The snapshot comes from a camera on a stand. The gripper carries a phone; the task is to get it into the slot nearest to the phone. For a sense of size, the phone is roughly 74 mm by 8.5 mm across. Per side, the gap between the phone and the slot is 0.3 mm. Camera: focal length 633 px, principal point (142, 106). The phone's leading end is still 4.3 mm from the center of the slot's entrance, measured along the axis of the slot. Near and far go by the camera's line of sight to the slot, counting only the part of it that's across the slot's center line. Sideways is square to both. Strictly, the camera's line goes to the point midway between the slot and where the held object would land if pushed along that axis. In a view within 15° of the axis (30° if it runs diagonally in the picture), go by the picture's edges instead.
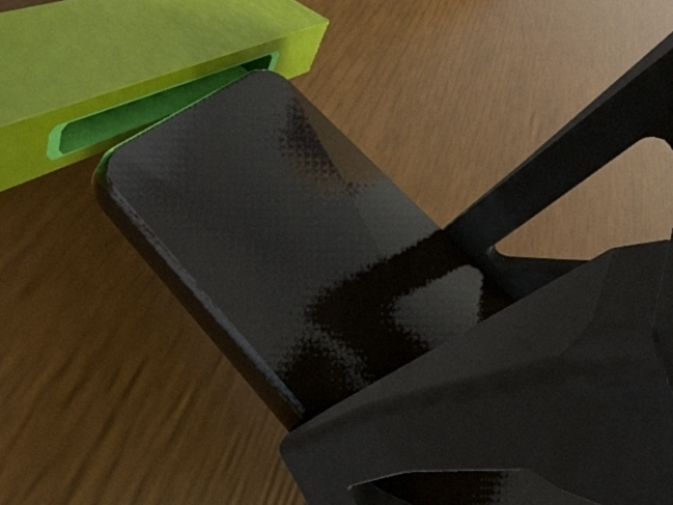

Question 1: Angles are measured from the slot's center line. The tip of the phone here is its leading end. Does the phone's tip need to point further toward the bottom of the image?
Yes
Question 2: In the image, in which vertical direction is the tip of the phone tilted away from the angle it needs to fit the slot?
Up
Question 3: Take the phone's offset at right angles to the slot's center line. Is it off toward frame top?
No
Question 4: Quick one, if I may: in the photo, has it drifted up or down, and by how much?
Down, 1.8 mm
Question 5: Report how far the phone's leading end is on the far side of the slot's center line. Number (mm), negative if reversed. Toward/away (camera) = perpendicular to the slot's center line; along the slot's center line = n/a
-1.0
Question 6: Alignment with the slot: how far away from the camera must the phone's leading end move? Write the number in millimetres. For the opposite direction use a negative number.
1.0
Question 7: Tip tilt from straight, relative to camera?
16° toward the camera.
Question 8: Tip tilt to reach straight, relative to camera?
16° away from the camera.
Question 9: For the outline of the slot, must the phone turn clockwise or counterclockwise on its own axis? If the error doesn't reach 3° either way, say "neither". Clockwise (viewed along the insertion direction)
neither
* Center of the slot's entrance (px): (179, 98)
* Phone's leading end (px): (184, 111)
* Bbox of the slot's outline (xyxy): [59, 57, 272, 150]
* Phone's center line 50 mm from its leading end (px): (330, 265)
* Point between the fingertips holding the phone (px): (380, 351)
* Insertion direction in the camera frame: [-0.64, -0.54, 0.54]
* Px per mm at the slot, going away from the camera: 2.0
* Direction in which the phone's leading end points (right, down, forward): [-0.65, -0.71, 0.28]
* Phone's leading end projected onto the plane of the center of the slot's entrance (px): (173, 102)
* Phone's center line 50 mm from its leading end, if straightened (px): (347, 241)
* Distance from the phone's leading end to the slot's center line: 2.1 mm
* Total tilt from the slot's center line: 18°
